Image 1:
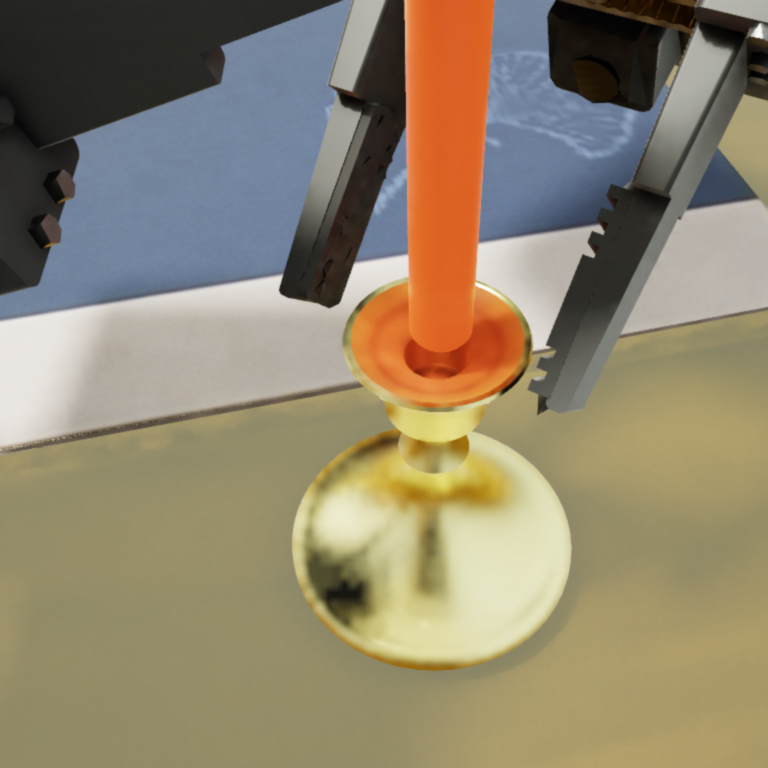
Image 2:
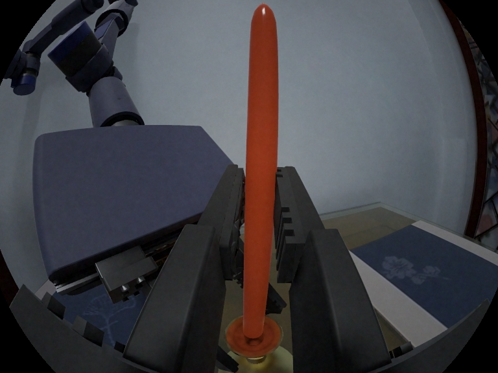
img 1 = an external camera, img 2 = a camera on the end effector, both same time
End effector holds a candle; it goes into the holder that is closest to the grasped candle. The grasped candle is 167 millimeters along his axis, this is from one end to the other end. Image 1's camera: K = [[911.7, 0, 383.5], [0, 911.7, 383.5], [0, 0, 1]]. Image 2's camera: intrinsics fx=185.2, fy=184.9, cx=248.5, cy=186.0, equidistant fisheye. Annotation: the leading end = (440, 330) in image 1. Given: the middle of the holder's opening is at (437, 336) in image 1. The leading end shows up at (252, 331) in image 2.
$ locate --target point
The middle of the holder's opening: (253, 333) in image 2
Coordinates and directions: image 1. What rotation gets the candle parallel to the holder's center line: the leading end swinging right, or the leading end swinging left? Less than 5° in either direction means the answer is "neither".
neither
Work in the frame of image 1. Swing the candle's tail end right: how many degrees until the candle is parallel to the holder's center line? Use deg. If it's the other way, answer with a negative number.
0.3
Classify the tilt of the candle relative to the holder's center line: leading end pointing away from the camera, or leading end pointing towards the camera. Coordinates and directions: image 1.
Away
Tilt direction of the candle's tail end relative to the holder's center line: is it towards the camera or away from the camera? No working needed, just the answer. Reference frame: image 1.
Towards
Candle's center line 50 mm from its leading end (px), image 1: (447, 101)
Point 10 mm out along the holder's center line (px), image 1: (438, 296)
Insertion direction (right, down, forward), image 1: [0.02, 0.66, 0.75]
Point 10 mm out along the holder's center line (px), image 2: (252, 324)
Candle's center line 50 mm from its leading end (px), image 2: (256, 270)
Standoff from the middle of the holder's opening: 1.4 mm
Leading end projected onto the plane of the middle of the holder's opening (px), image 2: (252, 332)
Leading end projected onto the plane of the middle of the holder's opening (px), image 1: (440, 335)
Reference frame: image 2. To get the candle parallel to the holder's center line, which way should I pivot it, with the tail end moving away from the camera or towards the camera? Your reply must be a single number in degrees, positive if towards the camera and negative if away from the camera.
-1.3
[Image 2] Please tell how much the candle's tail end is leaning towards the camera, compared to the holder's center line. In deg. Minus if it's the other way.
1.3
